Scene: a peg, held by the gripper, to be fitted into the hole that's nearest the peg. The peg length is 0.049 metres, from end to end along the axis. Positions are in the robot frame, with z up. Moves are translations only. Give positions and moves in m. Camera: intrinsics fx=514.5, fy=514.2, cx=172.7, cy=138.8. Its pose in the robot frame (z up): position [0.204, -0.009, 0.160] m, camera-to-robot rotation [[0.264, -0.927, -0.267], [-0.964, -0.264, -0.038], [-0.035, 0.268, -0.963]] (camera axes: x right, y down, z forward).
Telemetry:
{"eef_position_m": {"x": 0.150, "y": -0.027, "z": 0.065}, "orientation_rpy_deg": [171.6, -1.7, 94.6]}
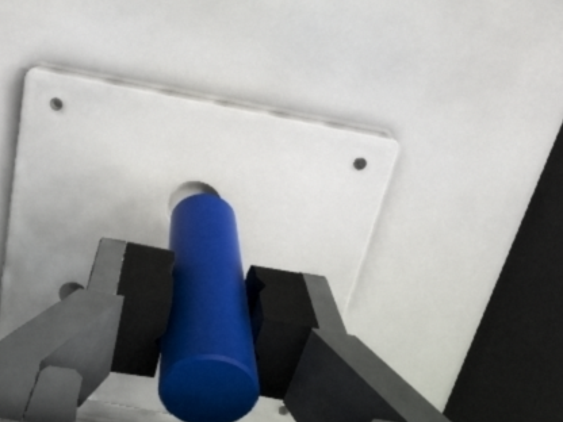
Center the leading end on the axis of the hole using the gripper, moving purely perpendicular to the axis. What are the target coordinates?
{"x": 0.141, "y": -0.028, "z": 0.065}

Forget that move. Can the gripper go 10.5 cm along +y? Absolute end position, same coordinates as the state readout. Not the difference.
{"x": 0.150, "y": 0.078, "z": 0.065}

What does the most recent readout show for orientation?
[171.6, -1.7, 94.6]
